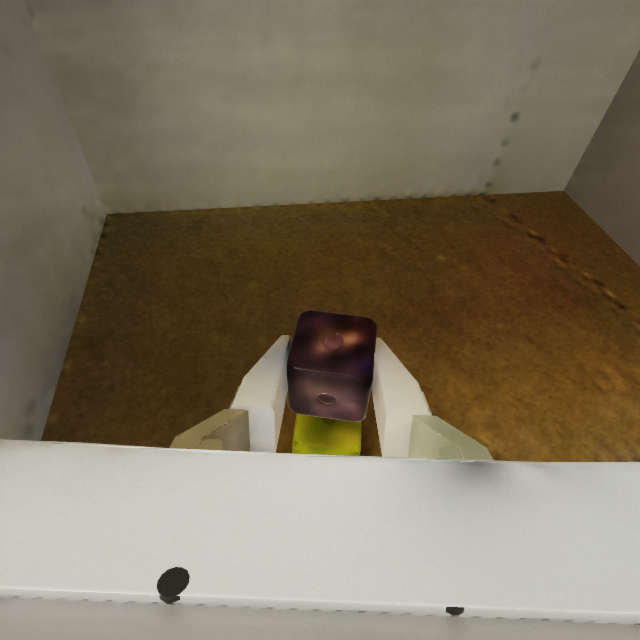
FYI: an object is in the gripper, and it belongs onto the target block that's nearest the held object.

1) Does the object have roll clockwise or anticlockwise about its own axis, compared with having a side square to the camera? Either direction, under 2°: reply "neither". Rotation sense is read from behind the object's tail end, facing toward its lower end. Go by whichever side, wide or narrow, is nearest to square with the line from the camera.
clockwise
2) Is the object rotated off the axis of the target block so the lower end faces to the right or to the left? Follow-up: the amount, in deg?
1° right
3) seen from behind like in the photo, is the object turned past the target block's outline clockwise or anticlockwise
clockwise
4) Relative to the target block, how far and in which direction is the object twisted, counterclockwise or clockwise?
It's twisted 4° clockwise.
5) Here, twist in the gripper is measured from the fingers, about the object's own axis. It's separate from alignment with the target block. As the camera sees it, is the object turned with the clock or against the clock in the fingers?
with
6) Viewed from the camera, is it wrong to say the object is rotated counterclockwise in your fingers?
Yes
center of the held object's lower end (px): [330, 387]
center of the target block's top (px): [328, 416]
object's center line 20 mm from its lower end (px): [332, 363]
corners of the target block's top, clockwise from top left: [300, 386], [360, 392], [359, 449], [293, 443]
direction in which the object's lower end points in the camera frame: [-0.01, 0.67, 0.74]
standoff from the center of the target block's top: 28 mm
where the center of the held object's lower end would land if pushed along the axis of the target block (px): [327, 416]
